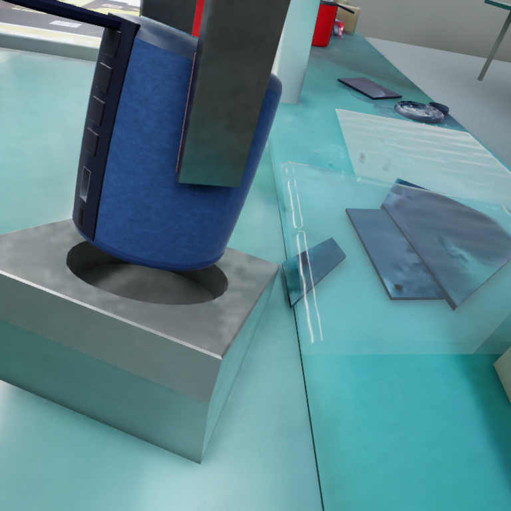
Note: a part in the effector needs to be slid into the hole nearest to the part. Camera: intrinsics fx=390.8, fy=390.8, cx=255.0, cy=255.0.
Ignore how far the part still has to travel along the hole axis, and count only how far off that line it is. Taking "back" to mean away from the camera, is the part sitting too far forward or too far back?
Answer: too far back
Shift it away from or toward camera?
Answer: Toward
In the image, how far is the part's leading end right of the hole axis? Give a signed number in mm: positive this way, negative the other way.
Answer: -3.2
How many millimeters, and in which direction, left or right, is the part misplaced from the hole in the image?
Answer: 3.2 mm, left
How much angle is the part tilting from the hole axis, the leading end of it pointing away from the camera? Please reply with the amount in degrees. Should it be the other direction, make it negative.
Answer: 8
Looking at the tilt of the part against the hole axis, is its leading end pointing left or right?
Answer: left
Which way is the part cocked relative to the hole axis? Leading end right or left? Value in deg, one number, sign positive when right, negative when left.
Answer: -3
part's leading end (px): [152, 231]
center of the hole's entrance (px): [152, 266]
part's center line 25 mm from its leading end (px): [165, 185]
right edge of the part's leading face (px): [223, 249]
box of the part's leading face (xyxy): [72, 198, 222, 272]
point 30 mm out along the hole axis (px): [164, 207]
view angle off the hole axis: 67 deg
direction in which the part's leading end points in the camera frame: [-0.34, 0.85, 0.40]
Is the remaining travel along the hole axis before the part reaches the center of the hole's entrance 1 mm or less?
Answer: no
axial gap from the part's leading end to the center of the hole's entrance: 14.0 mm
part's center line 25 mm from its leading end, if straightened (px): [162, 183]
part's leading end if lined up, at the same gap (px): [157, 239]
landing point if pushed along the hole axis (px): [147, 257]
